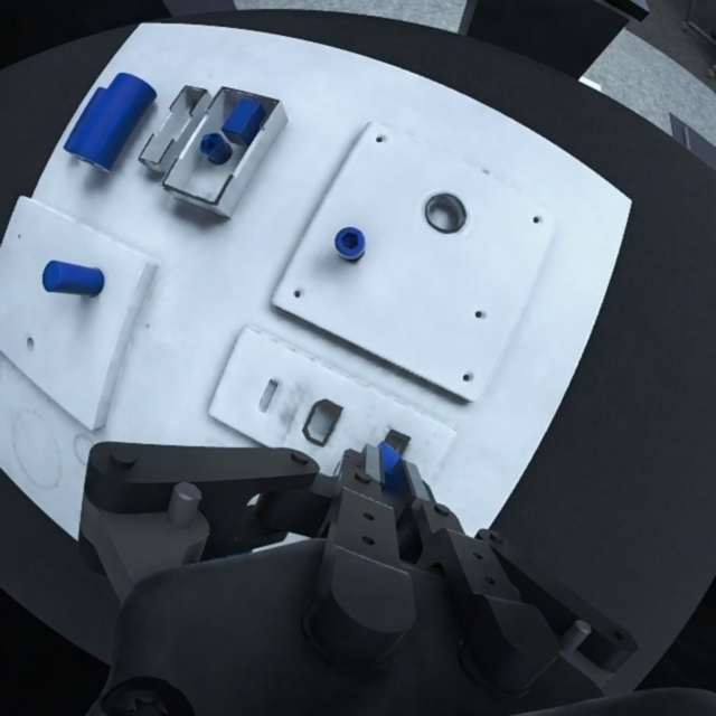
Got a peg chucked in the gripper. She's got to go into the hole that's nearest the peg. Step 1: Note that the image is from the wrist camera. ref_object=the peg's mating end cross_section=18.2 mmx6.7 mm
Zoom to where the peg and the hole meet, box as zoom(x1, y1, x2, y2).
zoom(310, 390, 430, 510)
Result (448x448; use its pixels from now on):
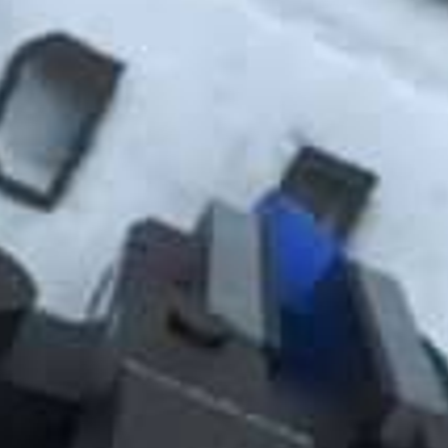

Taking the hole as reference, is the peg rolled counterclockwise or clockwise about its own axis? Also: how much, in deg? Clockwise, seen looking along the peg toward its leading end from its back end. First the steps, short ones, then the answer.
Across its leading end, its midline runs from (225, 241) to (267, 272)
Matched to the hole, that would run from (222, 246) to (270, 268)
So it's rolled about 12° clockwise
Answer: Clockwise, 12°

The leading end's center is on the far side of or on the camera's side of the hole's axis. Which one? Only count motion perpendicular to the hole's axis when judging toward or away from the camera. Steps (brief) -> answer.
Leading end at (246, 257), hole at (298, 239)
Gap along the axis ≈ 7.7 mm
Pushed straight in, it lands at (245, 237)
Its miss has a component of 9.6 px towards the camera
Scale that way ≈ 7.17 px/mm
Offset = 9.6 / 7.17 = 1.3 mm
Answer: Camera's side

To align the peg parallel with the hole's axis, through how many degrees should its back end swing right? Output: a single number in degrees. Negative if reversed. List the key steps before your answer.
Leading end at (246, 257)
10 mm back along its center line: (249, 284)
If it were straight, that would be at (248, 286)
The difference has a component of 0.7 px right
At about 8.52 px/mm, that's 0.7 / 8.52 = 0.1 mm
Its back end leans asin(0.1 / 10) = 1° that way, so its leading end points left
Answer: -1

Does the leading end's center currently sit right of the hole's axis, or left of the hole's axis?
Left

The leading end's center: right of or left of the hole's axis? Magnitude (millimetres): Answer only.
Left, 6.8 mm
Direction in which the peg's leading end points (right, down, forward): [0.02, -0.05, 1.00]
